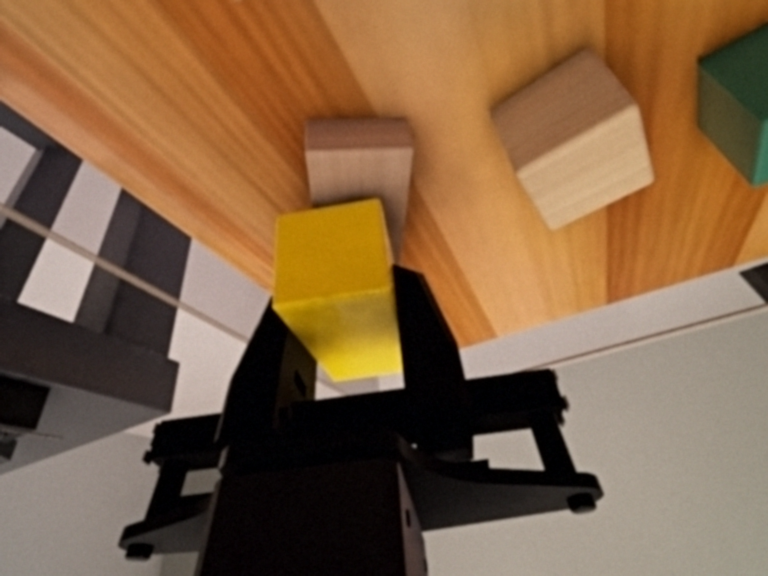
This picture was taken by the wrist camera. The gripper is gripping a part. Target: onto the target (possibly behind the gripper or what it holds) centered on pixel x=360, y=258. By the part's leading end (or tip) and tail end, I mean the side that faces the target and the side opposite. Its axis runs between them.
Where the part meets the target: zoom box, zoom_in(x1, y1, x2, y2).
zoom_in(130, 90, 490, 450)
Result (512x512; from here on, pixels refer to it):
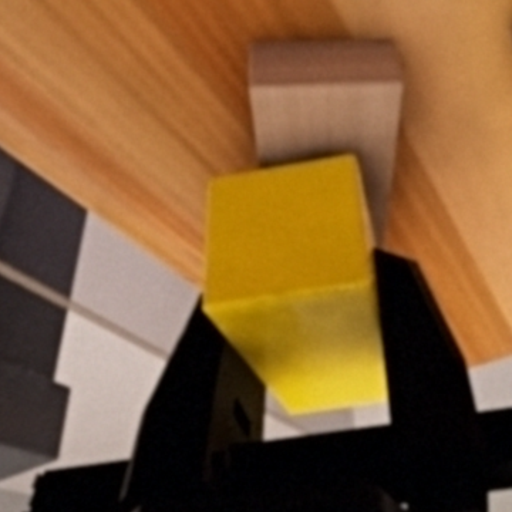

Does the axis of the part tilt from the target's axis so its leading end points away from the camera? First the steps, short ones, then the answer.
Leading end at (313, 248)
30 mm back along its center line: (321, 364)
If it were straight, that would be at (323, 359)
The difference has a component of 4.4 px away from the camera
At about 2.13 px/mm, that's 4.4 / 2.13 = 2.1 mm
Its tail end leans asin(2.1 / 30) = 4° that way, so its leading end points towards the camera
=> No

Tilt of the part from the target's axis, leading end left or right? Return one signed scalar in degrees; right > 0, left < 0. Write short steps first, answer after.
Leading end at (313, 248)
30 mm back along its center line: (321, 364)
If it were straight, that would be at (323, 359)
The difference has a component of 2.8 px left
At about 4.69 px/mm, that's 2.8 / 4.69 = 0.6 mm
Its tail end leans asin(0.6 / 30) = 1° that way, so its leading end points right
=> 1

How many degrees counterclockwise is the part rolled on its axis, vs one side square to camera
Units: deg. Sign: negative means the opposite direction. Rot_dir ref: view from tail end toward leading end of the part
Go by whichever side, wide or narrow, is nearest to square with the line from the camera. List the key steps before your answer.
Across its leading end, its midline runs from (253, 258) to (374, 239)
Square to the camera, that would run from (251, 252) to (374, 245)
So it's rolled about 10° counterclockwise
=> 10

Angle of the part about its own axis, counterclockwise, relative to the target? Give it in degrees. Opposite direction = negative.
11

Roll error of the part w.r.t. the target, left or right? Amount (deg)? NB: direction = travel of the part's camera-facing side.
11° left

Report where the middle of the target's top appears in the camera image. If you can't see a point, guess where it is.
(328, 239)

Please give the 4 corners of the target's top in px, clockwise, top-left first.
(246, 87), (406, 82), (375, 327), (280, 334)

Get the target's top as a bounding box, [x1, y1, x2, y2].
[246, 82, 406, 334]

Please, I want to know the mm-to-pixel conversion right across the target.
4.1

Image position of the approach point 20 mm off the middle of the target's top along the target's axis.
(335, 308)

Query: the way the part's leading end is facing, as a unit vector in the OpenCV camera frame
[-0.10, -0.86, 0.51]

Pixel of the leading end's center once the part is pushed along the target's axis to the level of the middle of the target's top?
(312, 239)
